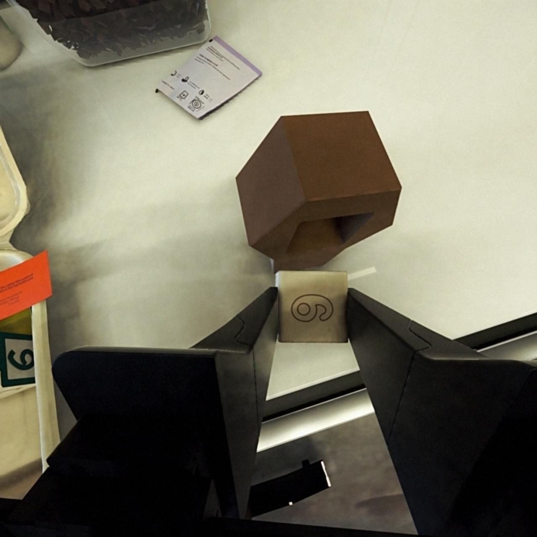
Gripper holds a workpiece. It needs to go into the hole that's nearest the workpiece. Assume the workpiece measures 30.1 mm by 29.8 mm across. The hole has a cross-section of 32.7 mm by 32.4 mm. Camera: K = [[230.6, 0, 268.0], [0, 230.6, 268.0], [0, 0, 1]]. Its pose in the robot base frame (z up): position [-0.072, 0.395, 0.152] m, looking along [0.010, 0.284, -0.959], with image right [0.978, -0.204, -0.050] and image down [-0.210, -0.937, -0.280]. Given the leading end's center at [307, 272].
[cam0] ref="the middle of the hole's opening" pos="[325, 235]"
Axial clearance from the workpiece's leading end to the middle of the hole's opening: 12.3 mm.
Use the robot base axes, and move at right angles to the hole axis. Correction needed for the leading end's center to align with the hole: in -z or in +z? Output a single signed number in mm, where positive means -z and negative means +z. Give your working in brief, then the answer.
Move right ≈ 12.6 mm, along [0.97, 0.00, 0.23]
Move away from the camera ≈ -9.7 mm, along [0.23, 0.00, -0.97]
z: 12.6 × 0.23 + -9.7 × -0.97 = 12.3 mm
Final answer: -12.3

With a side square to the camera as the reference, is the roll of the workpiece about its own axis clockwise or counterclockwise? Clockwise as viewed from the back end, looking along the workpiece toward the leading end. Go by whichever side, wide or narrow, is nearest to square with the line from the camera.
clockwise

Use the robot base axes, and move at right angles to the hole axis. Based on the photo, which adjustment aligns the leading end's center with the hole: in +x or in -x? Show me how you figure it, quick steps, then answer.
Move right ≈ 12.6 mm, along [0.97, 0.00, 0.23]
Move away from the camera ≈ -9.7 mm, along [0.23, 0.00, -0.97]
x: 12.6 × 0.97 + -9.7 × 0.23 = 10.0 mm
Final answer: +x

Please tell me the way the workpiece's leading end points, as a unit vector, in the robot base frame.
[0.22, 0.95, 0.21]

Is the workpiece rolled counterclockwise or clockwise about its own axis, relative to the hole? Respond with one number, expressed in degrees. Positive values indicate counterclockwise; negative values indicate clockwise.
6

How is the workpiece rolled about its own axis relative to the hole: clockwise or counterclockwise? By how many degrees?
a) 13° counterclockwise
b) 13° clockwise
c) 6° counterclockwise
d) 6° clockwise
c

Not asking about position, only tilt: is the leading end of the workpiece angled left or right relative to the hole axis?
right

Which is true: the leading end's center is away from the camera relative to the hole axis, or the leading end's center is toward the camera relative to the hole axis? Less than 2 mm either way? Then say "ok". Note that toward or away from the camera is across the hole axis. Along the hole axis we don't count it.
away

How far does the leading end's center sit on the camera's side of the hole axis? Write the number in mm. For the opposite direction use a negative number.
-9.7

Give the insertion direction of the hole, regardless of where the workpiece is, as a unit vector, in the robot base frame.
[0.00, 1.00, 0.00]

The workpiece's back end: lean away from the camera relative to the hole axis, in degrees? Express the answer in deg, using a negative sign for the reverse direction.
9
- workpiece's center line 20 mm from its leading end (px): [307, 313]
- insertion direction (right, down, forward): [-0.20, -0.94, 0.28]
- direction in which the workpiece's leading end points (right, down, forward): [0.01, -1.00, 0.07]
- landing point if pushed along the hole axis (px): [301, 249]
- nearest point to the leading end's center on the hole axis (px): [332, 260]
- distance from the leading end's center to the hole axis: 15.9 mm
